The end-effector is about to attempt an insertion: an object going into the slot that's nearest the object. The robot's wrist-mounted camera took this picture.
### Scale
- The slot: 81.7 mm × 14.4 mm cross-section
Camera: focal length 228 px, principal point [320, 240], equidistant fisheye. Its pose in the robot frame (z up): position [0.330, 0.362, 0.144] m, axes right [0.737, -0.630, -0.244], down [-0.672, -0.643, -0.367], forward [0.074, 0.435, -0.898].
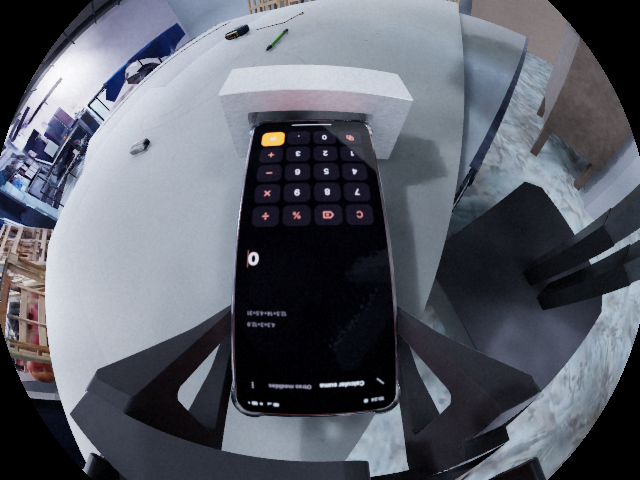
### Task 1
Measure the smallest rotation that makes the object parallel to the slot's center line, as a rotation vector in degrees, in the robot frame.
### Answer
[-3, 2, 2]
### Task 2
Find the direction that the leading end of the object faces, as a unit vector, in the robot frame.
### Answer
[0.64, 0.77, 0.07]
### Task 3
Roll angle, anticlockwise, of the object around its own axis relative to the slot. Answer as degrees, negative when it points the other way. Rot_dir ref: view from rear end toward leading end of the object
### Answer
+3
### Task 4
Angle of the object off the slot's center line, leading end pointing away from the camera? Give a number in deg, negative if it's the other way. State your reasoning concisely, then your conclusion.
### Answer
If it were straight, the object would be seen about 38° from end-on
It's seen about 42° from end-on
Its rear end leans 42 - 38 = 4° further from the camera, so its leading end points nearer to the camera
So: -4
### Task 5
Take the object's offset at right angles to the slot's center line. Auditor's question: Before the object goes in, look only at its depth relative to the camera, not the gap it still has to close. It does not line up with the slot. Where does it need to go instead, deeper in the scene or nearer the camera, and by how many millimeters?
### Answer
Nearer the camera, 1.7 mm
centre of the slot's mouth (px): [310, 119]
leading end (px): [310, 122]
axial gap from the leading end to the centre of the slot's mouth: 1.2 mm
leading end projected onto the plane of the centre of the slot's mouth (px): [310, 121]
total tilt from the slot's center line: 4°
